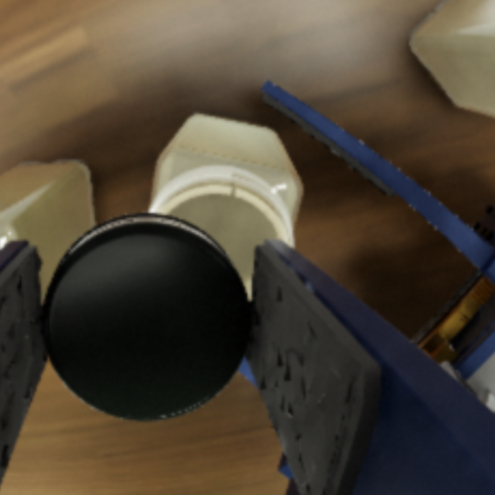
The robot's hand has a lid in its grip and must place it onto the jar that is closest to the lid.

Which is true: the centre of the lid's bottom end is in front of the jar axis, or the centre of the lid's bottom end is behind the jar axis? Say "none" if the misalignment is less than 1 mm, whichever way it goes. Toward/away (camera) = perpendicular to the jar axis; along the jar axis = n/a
behind

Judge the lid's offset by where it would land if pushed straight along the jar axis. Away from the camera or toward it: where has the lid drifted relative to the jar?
Away from it

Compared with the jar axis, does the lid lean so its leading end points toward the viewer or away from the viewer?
away

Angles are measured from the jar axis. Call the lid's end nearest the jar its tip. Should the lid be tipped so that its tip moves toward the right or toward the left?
Its tip should move toward the right.

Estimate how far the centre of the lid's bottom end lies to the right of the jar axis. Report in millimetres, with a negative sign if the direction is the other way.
-12.5

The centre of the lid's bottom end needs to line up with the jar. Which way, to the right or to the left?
right
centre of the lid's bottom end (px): (145,310)
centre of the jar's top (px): (216,258)
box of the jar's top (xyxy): [141, 184, 291, 322]
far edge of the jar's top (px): (199,321)
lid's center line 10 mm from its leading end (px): (146,326)
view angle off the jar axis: 24 degrees
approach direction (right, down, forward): [0.15, -0.45, 0.88]
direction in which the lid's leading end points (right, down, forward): [-0.05, -0.23, 0.97]
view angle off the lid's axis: 17 degrees
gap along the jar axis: 17.4 mm
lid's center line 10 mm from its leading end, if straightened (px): (136,336)
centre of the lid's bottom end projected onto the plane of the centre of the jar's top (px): (158,274)
